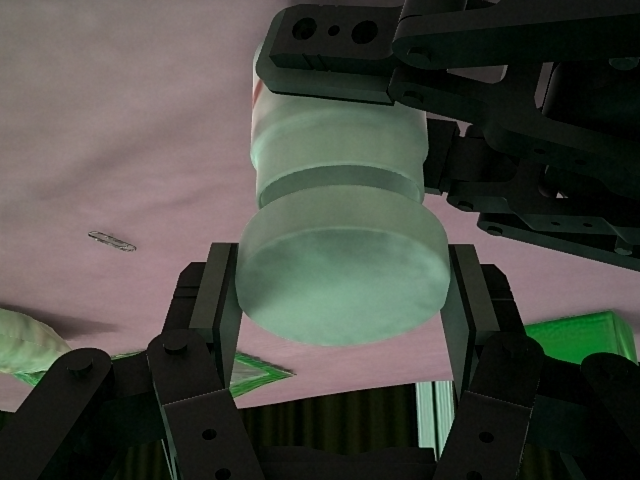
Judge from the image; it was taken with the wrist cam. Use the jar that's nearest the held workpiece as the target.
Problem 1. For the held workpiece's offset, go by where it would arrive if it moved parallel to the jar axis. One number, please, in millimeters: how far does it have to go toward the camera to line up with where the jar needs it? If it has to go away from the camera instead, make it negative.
-2.3 mm
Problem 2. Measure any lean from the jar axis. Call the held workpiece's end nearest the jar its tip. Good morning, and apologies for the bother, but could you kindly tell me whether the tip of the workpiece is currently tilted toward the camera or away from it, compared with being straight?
Away
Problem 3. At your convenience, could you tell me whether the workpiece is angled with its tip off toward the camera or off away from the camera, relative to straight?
Away
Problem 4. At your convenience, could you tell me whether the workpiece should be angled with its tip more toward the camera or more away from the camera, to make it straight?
Toward
